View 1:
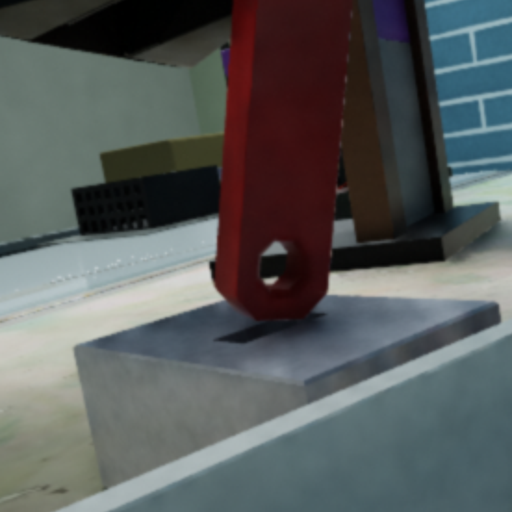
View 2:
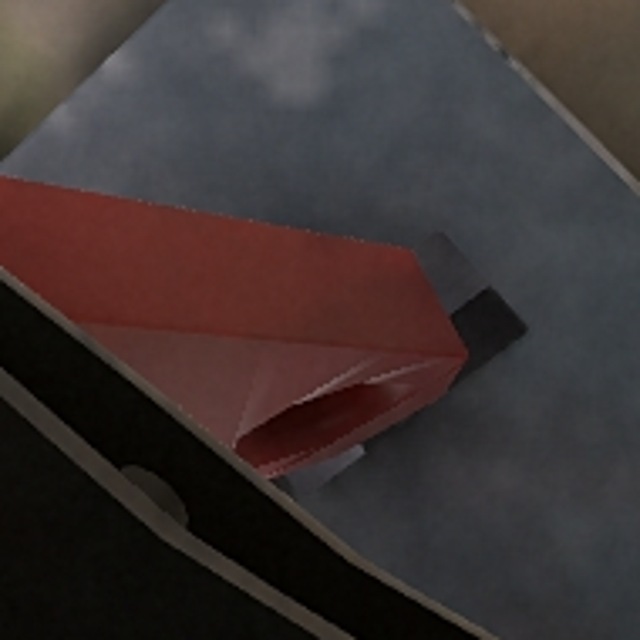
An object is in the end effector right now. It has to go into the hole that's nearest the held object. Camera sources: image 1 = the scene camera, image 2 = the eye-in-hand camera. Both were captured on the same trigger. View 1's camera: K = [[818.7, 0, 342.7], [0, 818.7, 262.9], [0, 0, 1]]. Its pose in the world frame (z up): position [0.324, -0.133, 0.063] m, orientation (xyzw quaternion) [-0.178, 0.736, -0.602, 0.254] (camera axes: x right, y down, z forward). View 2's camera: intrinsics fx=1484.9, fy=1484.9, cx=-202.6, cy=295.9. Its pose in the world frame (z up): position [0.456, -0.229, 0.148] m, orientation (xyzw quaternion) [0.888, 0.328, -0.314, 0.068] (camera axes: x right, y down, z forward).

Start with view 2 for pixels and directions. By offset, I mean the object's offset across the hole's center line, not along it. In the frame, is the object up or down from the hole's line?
It's down from the line in the frame.

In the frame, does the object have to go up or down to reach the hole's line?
It has to go up in the frame.

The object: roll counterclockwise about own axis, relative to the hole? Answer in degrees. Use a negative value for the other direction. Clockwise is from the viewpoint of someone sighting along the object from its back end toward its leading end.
-9.6

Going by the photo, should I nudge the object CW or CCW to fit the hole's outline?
Nudge it 9.6° CCW.

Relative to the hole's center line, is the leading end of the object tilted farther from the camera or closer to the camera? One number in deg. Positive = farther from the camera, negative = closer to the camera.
-14.0

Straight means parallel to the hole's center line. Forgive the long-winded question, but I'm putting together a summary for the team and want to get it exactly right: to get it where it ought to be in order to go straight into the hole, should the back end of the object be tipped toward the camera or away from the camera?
Toward

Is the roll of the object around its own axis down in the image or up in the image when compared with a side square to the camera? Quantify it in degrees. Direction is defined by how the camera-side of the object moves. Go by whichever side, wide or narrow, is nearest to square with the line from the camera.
33.2 degrees up

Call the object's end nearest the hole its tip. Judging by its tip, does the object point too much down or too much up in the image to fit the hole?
up
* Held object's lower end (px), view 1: (269, 315)
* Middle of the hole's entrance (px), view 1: (271, 326)
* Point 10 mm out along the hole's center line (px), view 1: (262, 275)
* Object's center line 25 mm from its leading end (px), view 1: (279, 183)
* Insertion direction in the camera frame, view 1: [0.16, 0.98, 0.15]
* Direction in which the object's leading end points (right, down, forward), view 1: [-0.09, 0.99, 0.12]
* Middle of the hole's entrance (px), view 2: (370, 366)
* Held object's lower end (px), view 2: (362, 374)
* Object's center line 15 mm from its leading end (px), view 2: (243, 365)
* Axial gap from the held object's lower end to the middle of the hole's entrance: 2.0 mm
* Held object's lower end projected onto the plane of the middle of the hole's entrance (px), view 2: (370, 375)
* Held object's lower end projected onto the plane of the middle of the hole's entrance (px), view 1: (271, 325)

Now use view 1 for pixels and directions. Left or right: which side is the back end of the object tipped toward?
Right
